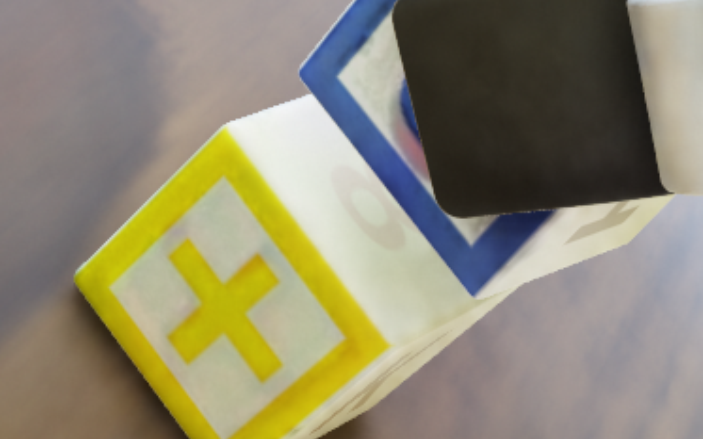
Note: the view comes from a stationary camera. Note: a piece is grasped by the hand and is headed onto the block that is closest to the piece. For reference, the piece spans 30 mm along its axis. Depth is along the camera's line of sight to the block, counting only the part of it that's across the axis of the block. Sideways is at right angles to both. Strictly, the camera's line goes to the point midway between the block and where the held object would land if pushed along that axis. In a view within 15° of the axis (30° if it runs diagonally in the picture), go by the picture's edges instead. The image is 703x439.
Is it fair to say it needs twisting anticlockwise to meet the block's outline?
Yes

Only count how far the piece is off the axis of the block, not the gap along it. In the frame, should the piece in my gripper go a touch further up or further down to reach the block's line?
up

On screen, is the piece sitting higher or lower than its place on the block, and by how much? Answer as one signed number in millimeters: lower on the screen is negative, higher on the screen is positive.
-2.5 mm

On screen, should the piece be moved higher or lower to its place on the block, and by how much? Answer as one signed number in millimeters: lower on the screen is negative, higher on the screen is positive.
+2.5 mm

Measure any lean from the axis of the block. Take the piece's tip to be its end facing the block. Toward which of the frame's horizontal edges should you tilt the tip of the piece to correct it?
Toward the top edge

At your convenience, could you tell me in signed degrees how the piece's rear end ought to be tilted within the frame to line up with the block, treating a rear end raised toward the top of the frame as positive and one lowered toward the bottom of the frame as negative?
-5.5°
